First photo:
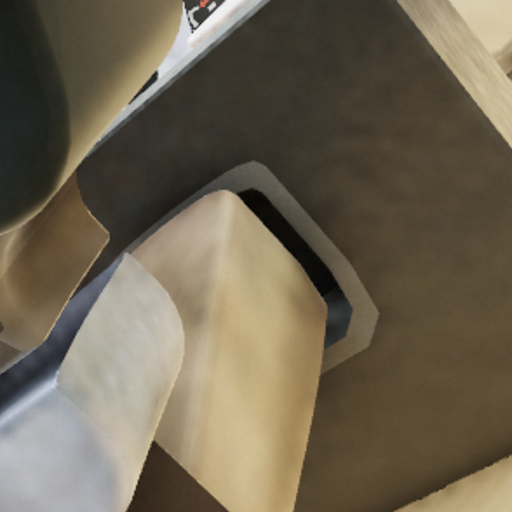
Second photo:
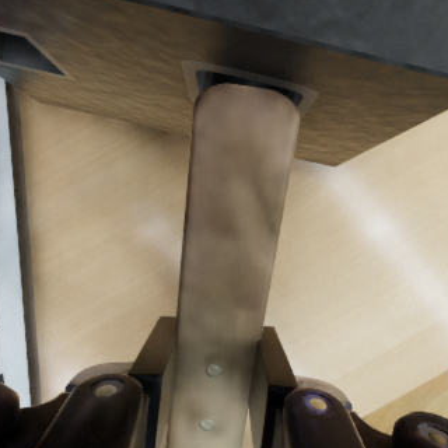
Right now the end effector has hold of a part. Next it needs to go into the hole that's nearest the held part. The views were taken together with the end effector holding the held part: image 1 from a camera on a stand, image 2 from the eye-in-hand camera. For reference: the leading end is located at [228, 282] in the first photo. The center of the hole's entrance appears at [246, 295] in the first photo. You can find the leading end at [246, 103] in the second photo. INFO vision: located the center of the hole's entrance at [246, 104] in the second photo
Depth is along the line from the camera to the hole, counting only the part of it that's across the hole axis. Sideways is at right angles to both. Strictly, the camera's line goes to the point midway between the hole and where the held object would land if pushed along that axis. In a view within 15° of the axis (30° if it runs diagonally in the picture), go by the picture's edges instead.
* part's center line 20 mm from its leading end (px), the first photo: [201, 351]
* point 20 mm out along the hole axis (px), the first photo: [213, 370]
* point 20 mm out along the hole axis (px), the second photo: [232, 174]
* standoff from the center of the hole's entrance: 1 mm
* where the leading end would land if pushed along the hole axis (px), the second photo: [247, 98]
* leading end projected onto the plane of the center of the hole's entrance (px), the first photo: [231, 277]
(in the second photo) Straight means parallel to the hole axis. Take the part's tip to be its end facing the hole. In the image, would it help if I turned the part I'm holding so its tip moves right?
Yes
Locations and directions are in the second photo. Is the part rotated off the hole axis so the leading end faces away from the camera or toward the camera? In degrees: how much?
0°
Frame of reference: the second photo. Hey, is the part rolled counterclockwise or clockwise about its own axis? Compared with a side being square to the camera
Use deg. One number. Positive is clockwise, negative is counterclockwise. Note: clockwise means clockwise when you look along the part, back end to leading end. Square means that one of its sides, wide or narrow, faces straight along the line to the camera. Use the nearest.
2
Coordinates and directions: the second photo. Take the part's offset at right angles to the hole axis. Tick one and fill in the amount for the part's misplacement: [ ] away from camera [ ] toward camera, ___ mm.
Toward camera, 4 mm
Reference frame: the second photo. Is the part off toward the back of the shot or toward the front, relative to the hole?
Toward the front
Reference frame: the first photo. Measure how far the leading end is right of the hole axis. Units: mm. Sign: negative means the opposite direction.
-3
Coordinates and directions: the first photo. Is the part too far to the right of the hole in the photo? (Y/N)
N
